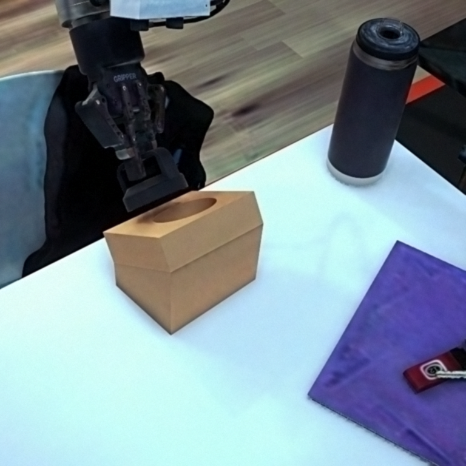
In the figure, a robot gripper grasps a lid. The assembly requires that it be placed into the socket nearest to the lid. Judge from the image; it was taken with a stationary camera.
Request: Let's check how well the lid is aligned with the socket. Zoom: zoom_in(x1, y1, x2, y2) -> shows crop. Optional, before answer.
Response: zoom_in(70, 100, 250, 280)
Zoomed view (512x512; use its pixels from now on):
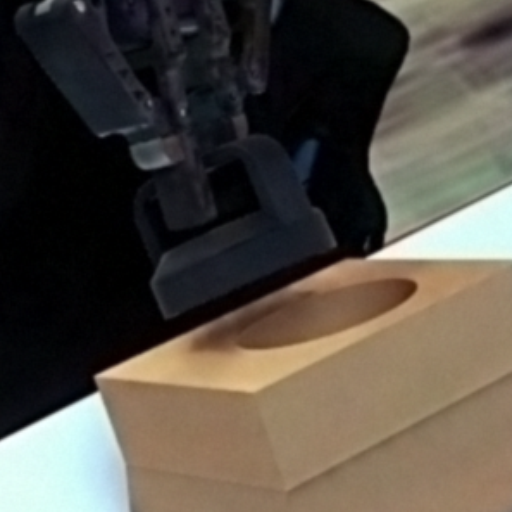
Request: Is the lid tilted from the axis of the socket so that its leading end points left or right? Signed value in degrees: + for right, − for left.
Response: 5.3
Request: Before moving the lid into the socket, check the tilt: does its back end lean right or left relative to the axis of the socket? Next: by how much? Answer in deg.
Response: Left, 5.3°
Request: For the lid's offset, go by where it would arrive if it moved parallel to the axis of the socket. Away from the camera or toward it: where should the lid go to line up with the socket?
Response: Toward it
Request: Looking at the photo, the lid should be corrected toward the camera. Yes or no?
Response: Yes
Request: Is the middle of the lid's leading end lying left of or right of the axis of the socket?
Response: Left
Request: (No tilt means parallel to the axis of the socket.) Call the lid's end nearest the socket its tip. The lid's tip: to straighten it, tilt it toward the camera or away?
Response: Away, by 11.5°.
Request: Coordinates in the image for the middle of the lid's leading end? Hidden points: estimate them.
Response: [251, 282]
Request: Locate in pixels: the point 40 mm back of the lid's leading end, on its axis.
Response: [211, 190]
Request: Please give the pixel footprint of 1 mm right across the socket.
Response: 2.5
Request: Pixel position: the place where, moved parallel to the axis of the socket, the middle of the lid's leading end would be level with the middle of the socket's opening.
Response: [265, 324]
